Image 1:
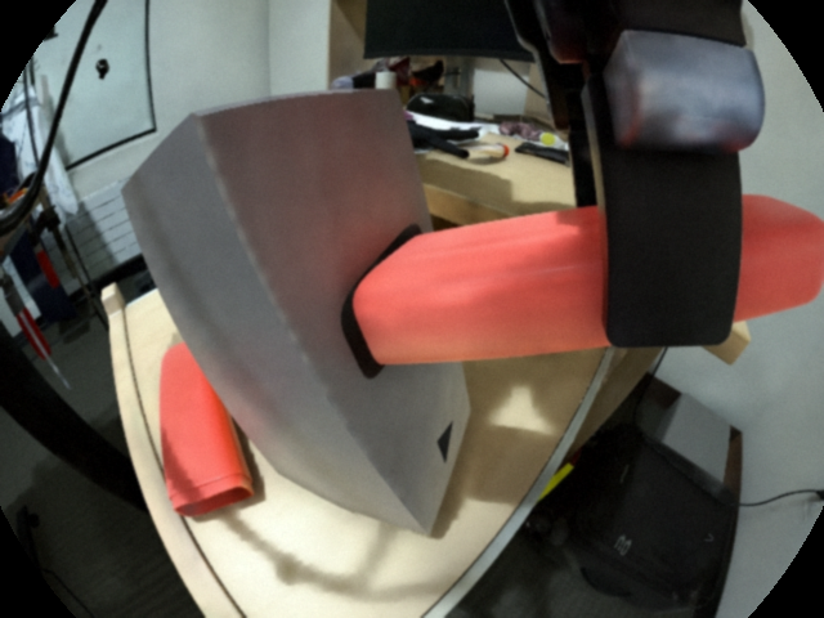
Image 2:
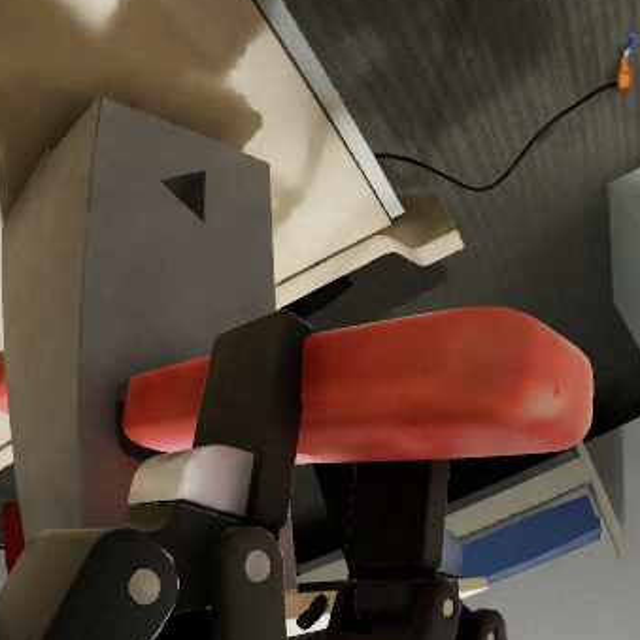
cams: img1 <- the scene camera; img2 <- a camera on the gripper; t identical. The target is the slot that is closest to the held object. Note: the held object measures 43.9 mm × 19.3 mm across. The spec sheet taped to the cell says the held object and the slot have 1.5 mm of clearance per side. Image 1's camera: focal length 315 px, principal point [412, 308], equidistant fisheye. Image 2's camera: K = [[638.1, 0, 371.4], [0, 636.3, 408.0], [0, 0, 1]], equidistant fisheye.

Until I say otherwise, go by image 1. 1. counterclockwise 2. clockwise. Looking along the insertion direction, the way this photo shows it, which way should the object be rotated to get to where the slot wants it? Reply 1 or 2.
1
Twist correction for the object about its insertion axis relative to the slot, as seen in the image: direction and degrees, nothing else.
counterclockwise 8°
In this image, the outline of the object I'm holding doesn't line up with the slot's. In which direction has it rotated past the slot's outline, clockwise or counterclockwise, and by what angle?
Clockwise, 8°.
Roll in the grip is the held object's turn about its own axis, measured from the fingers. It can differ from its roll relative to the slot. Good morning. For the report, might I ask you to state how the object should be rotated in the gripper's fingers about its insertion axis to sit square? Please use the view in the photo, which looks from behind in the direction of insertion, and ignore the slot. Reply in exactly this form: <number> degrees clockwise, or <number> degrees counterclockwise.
7 degrees clockwise
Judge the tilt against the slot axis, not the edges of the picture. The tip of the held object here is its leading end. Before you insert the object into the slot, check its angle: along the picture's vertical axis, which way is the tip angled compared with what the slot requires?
Down
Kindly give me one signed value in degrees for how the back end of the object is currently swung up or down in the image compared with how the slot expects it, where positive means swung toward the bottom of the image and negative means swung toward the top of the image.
-7°
